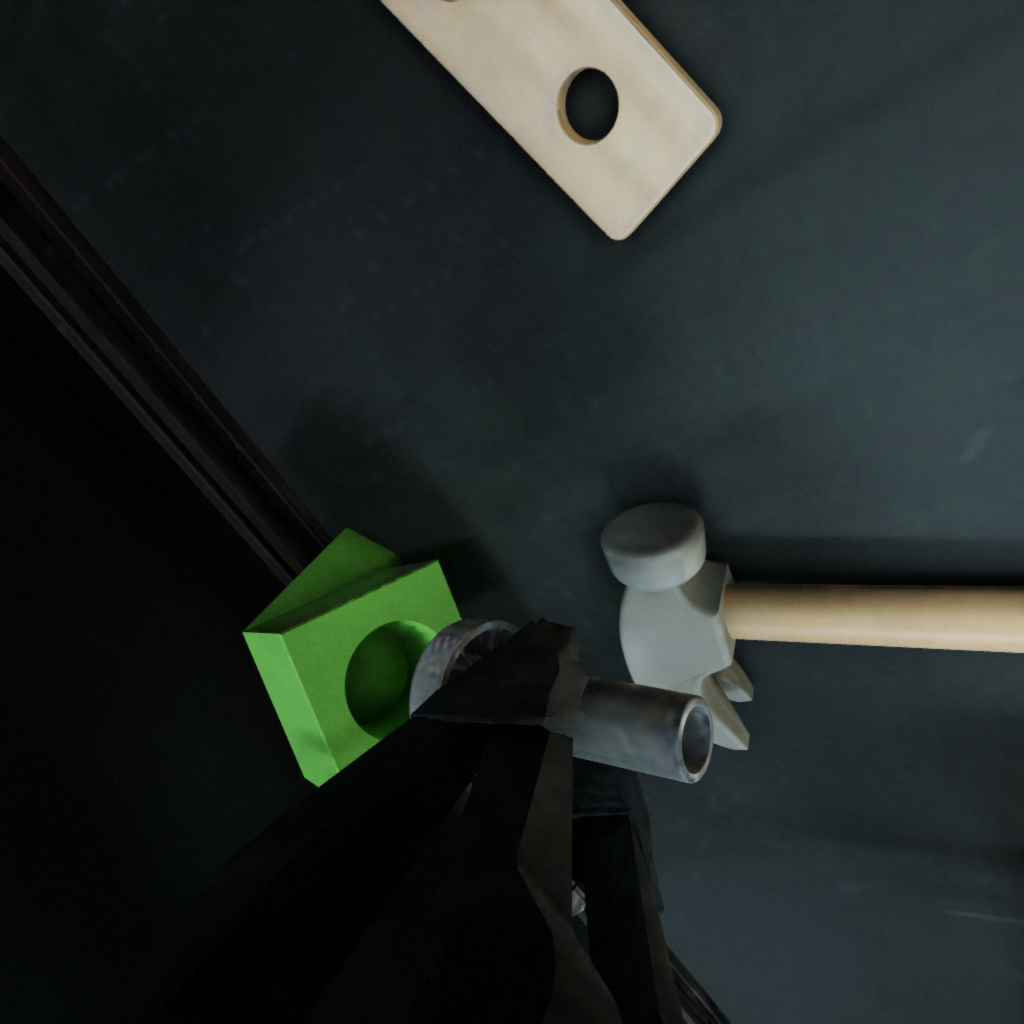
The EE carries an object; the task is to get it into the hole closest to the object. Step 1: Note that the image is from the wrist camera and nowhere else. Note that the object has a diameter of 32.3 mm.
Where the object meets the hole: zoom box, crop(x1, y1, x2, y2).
crop(140, 434, 730, 1024)
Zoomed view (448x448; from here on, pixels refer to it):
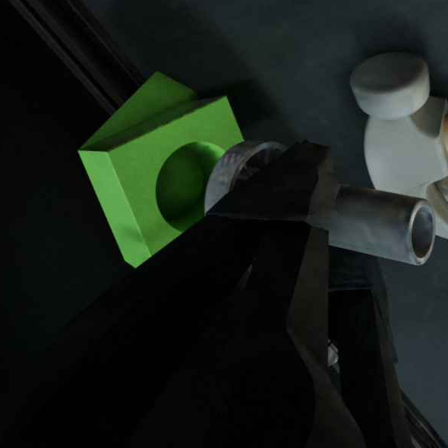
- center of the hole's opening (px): (199, 186)
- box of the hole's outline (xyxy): [155, 141, 237, 233]
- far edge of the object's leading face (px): (278, 200)
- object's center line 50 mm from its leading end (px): (398, 226)
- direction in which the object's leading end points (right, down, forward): [-0.75, 0.04, 0.66]
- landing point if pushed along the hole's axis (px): (179, 183)
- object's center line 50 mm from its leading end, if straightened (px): (363, 215)
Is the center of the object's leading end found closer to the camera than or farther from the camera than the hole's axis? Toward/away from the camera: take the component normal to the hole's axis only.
closer
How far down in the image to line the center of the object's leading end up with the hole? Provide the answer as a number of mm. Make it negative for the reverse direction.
0.0
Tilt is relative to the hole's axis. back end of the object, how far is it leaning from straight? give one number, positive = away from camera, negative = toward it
+15°
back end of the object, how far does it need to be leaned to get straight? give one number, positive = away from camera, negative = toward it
-15°
